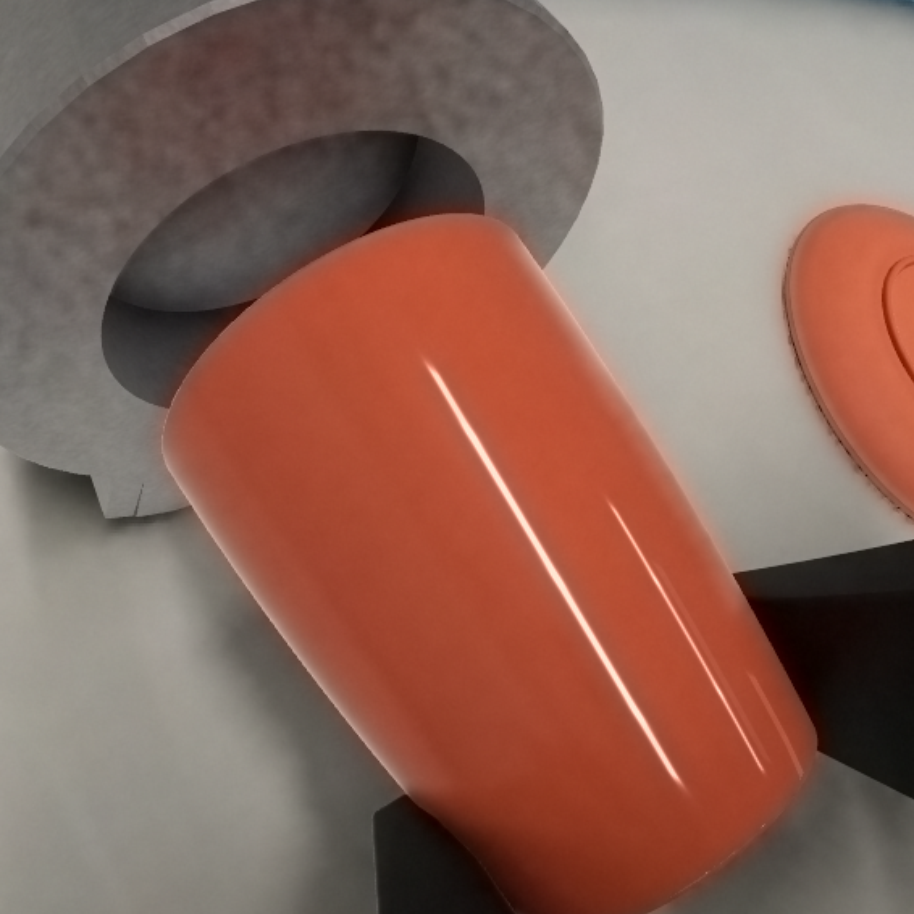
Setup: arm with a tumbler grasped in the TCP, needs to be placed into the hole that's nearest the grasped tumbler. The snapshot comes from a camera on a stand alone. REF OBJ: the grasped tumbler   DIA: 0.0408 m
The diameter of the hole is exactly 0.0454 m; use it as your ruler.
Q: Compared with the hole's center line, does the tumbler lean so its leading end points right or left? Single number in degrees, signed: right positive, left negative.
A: -5

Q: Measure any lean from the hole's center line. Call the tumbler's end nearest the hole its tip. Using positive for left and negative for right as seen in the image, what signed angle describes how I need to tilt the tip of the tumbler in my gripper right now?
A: -5°

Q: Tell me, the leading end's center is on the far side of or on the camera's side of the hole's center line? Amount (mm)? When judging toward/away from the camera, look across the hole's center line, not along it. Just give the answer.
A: Camera's side, 3.6 mm

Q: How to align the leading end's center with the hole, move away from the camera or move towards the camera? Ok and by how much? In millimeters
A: Away, 3.6 mm

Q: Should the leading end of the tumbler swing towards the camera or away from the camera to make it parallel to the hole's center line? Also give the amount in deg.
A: Away, 2 degrees

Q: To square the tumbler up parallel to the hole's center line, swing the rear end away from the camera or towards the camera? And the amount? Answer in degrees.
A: Towards, 2 degrees
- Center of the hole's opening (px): (303, 292)
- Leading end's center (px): (352, 366)
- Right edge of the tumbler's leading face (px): (522, 259)
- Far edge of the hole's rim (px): (345, 372)
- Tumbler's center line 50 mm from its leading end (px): (654, 803)
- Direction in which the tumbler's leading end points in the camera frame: [-0.55, -0.78, 0.29]
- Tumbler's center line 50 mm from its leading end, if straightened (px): (610, 836)
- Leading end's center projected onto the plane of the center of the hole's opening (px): (302, 272)
